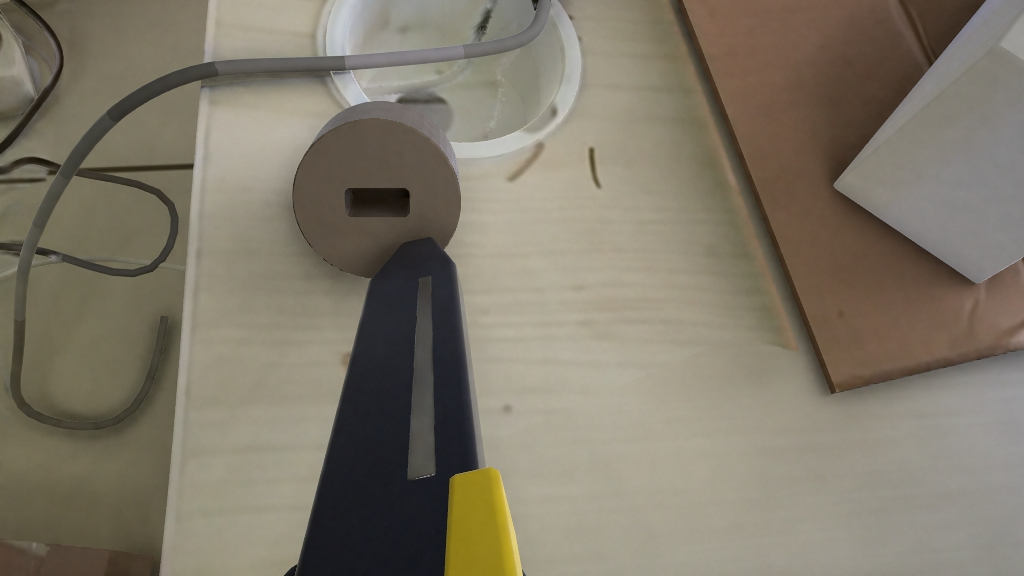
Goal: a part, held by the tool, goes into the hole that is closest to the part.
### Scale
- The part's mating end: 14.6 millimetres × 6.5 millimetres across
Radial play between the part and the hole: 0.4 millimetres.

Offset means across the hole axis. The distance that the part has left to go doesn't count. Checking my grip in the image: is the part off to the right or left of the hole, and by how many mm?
Right, 11.0 mm
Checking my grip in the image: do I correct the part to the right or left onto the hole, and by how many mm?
Left, 11.0 mm
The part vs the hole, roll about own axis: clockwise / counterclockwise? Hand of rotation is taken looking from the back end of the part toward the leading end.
counterclockwise
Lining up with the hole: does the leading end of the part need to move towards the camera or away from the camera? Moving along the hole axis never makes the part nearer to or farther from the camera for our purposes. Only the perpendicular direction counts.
towards
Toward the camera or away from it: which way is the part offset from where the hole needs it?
Away
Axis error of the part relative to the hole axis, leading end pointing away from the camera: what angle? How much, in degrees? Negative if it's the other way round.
-1.0
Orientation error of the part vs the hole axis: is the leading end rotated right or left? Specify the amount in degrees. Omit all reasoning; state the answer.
left, 0.5 deg
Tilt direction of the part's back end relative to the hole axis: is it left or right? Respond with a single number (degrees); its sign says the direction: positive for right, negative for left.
0.5
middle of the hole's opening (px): [377, 202]
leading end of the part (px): [418, 244]
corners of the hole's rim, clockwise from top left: [343, 187], [409, 188], [410, 217], [345, 217]
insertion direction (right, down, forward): [-0.08, -0.38, 0.92]
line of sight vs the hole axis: 17.2 deg
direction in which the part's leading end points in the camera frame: [-0.09, -0.40, 0.91]
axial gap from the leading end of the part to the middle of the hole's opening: 4.6 mm
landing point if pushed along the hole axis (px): [418, 237]
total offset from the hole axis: 13.1 mm
